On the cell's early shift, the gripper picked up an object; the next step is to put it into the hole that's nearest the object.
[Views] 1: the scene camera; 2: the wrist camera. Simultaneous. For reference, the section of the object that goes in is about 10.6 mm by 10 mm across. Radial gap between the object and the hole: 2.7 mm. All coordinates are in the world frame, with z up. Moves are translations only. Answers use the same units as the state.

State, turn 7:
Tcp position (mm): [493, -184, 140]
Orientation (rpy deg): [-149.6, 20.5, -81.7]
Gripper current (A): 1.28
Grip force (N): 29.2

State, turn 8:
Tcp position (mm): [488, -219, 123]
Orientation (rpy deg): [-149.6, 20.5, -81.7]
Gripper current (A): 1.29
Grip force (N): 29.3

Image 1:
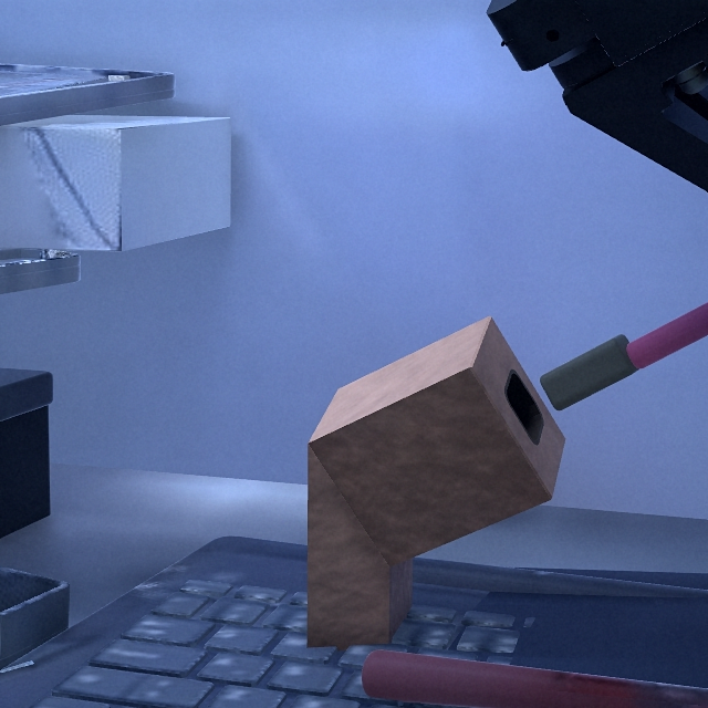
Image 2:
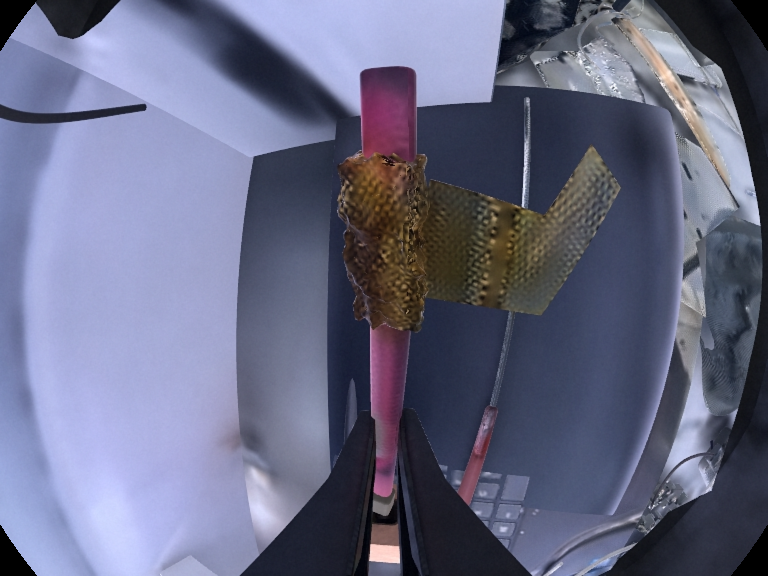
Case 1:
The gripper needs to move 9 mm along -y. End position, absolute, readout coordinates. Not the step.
[488, -228, 123]
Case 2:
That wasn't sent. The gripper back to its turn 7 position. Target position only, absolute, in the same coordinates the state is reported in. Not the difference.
[493, -184, 140]
